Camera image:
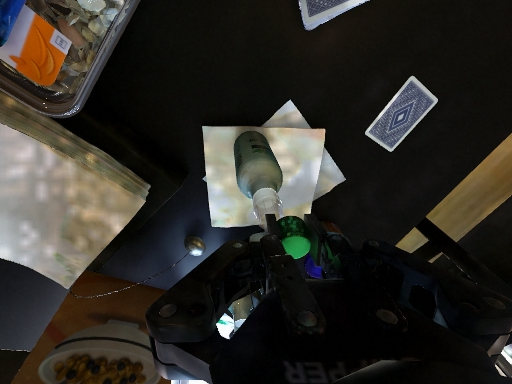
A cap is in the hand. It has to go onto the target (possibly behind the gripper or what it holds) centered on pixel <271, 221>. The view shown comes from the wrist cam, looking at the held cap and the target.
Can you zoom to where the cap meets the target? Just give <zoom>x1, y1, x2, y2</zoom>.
<zoom>240, 160, 340, 260</zoom>
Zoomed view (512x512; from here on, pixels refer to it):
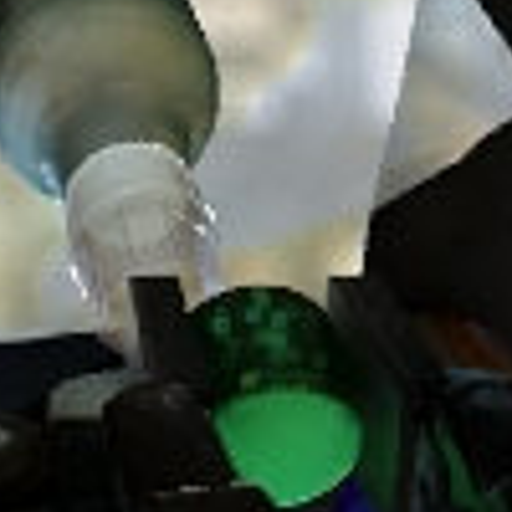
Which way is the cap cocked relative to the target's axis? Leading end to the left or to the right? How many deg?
3° right
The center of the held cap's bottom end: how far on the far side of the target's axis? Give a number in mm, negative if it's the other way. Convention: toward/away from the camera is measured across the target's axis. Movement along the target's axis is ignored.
4
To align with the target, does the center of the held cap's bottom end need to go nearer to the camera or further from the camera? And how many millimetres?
4 mm nearer
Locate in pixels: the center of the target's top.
[163, 313]
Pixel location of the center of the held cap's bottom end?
[250, 350]
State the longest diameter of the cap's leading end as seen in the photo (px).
172
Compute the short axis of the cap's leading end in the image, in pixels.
128
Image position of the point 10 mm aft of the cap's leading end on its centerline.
[263, 398]
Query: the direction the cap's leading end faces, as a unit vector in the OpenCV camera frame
[-0.06, -0.53, 0.85]
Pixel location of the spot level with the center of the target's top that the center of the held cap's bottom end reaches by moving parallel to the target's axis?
[236, 312]
